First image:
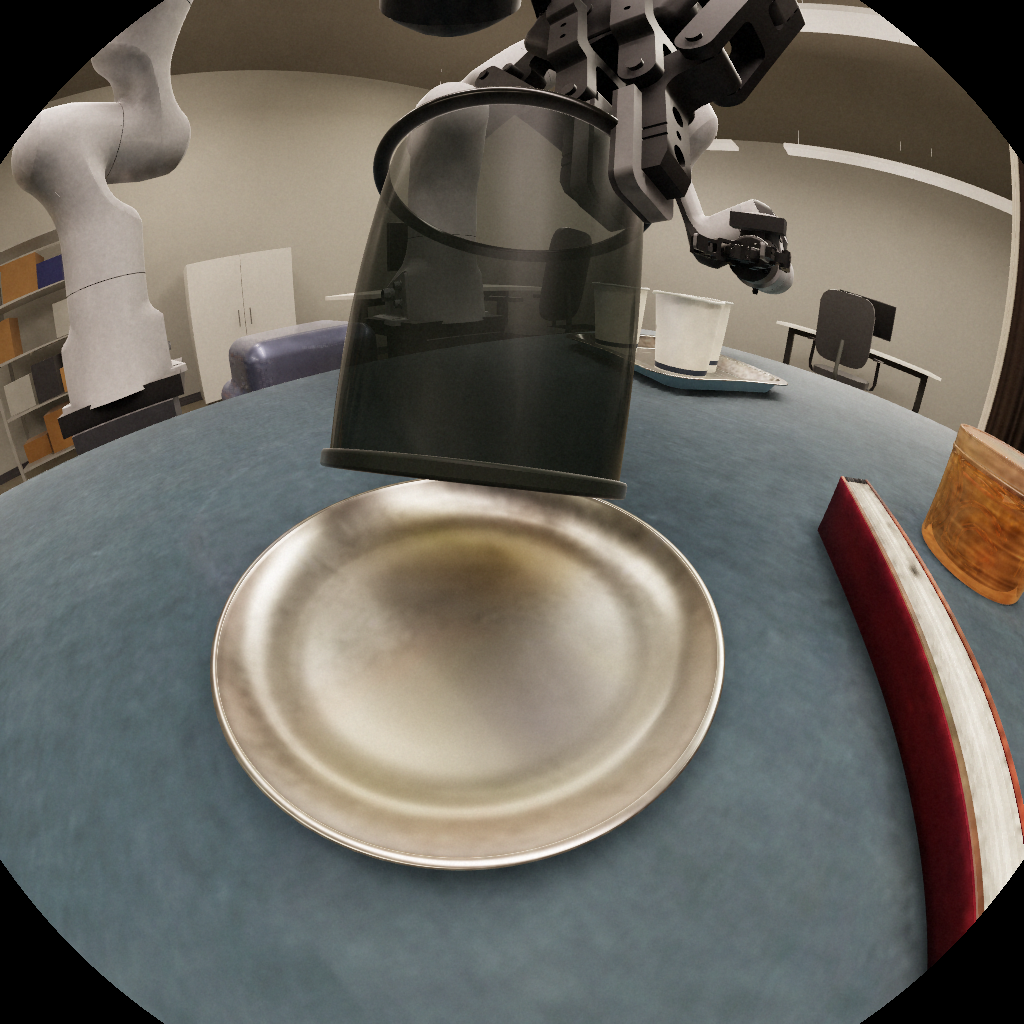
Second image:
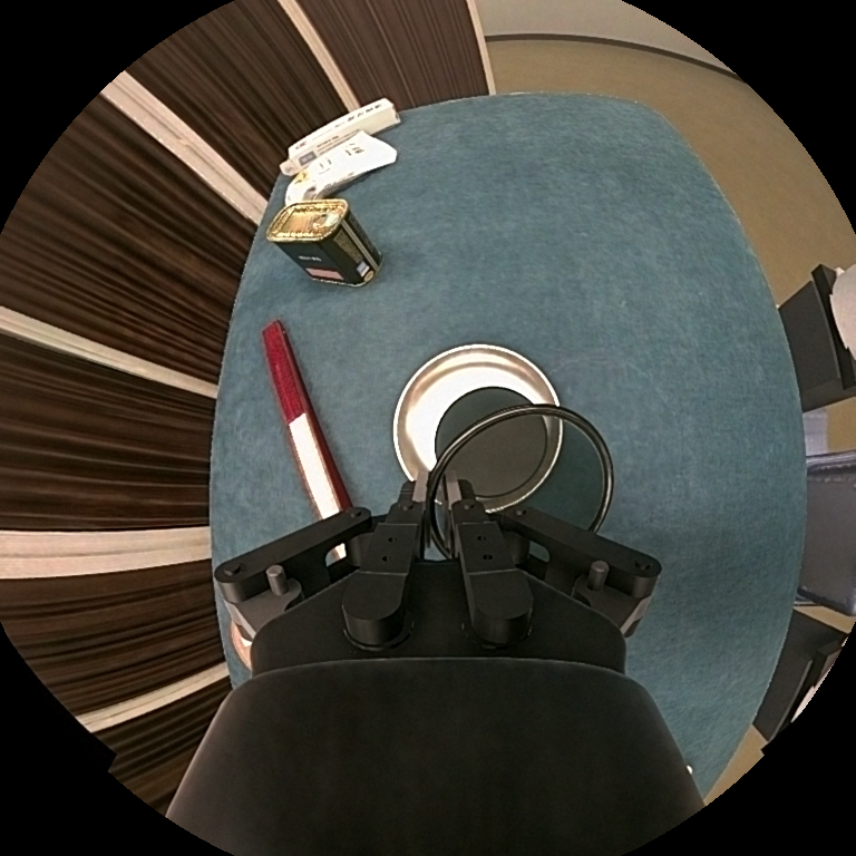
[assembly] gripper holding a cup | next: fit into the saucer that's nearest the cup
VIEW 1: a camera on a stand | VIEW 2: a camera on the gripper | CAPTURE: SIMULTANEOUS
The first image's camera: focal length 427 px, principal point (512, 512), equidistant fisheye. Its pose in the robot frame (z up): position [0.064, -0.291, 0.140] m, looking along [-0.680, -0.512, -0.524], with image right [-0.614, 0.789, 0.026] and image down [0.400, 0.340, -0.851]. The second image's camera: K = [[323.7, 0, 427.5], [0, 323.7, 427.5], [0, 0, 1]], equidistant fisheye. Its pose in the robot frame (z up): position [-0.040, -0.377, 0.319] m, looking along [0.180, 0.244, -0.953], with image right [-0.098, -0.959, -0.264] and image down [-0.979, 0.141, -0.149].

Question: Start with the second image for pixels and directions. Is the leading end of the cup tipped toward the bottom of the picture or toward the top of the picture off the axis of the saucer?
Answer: up
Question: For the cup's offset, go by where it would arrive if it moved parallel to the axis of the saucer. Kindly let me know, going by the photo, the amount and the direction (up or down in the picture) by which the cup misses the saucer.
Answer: Down, 17 mm
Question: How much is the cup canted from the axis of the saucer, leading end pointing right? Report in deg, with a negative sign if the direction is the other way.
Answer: -14
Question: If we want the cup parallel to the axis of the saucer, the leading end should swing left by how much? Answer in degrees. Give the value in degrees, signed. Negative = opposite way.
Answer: -14
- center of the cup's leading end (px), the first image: (472, 480)
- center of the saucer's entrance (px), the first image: (460, 593)
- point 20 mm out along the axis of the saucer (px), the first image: (457, 531)
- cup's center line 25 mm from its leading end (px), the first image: (483, 393)
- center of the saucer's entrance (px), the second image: (476, 425)
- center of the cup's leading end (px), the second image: (491, 443)
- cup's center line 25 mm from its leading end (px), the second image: (498, 454)
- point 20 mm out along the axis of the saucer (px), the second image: (472, 421)
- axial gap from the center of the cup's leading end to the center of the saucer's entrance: 22 mm
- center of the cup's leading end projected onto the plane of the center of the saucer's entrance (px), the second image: (493, 446)
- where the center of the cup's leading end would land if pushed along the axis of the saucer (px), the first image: (474, 545)
